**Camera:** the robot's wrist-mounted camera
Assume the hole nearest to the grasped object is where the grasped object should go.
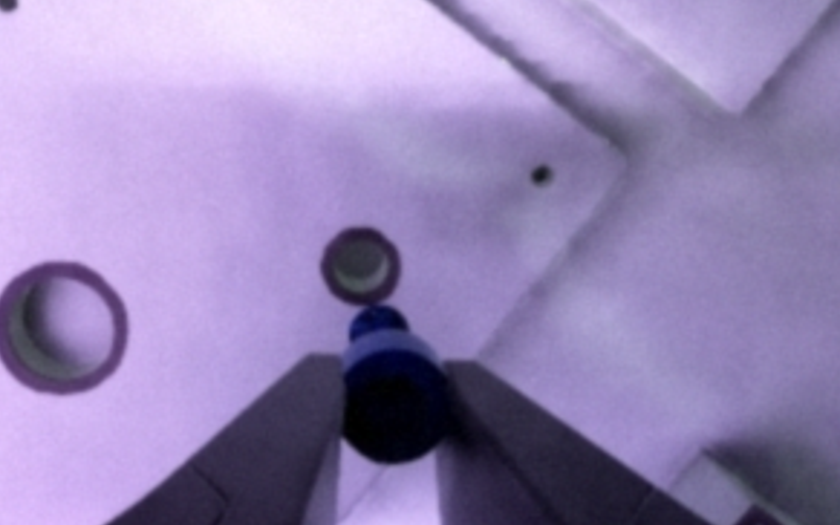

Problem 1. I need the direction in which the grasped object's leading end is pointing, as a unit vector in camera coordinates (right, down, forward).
[0.01, -0.10, 0.99]
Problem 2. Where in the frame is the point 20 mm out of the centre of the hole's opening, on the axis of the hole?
(367, 300)
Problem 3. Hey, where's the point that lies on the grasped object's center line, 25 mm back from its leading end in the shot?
(392, 397)
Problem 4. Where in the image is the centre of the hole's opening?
(360, 267)
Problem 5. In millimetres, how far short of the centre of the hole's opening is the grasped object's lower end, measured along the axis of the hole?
Hard to tell when looking along the axis: roughly 13 to 28 mm. A side view would settle it.
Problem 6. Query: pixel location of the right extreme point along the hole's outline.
(388, 267)
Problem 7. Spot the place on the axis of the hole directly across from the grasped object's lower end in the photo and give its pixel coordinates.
(367, 300)
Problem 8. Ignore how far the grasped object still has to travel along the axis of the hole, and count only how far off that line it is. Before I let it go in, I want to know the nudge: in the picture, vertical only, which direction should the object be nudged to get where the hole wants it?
Up
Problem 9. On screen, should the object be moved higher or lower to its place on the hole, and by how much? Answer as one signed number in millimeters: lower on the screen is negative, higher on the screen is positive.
+4.5 mm
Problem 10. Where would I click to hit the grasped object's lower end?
(379, 332)
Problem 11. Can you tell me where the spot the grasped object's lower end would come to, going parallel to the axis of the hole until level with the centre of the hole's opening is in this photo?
(370, 294)
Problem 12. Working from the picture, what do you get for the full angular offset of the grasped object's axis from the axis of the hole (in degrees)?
1 deg
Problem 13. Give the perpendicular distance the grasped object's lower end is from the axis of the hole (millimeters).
4.8 mm
